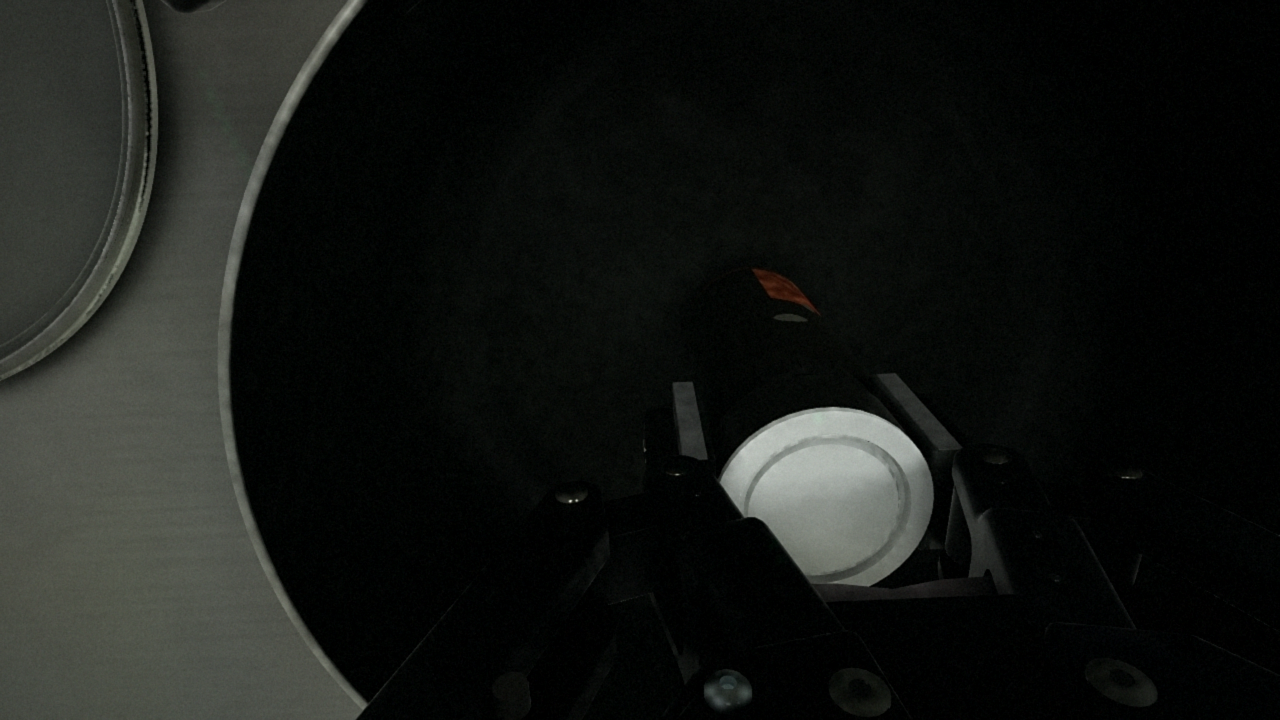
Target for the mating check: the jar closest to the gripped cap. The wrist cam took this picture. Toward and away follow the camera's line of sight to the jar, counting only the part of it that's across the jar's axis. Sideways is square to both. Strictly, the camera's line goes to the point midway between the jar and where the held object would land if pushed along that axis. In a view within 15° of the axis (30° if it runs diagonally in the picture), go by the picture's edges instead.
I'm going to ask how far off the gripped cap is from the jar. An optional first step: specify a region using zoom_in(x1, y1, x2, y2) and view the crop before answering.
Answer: zoom_in(640, 230, 1040, 630)
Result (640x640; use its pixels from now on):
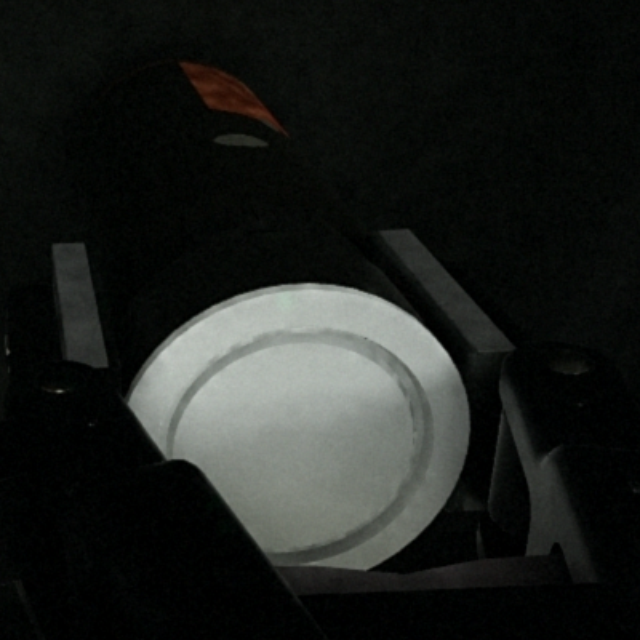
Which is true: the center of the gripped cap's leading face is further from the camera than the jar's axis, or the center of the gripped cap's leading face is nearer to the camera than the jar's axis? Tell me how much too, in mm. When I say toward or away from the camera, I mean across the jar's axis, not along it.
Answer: 3.3 mm nearer
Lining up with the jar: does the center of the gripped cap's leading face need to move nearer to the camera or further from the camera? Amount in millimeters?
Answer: 3.3 mm further
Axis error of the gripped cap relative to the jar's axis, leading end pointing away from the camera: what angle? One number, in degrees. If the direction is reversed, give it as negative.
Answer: 0.2
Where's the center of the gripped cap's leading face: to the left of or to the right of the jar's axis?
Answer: left
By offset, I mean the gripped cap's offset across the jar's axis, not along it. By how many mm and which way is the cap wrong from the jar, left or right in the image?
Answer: 2.9 mm left
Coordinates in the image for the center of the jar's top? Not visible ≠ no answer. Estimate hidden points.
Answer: (262, 334)
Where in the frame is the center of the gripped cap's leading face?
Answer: (259, 377)
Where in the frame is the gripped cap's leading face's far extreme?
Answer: (316, 495)
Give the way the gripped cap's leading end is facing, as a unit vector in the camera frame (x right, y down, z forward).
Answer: [-0.02, -0.36, 0.93]
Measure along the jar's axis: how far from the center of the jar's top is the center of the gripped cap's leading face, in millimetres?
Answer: 14.8 mm
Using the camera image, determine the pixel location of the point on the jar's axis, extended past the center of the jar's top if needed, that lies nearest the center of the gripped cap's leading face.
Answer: (288, 387)
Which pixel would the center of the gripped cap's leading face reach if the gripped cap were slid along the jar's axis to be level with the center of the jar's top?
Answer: (235, 324)
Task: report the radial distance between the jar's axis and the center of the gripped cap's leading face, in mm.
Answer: 4.3
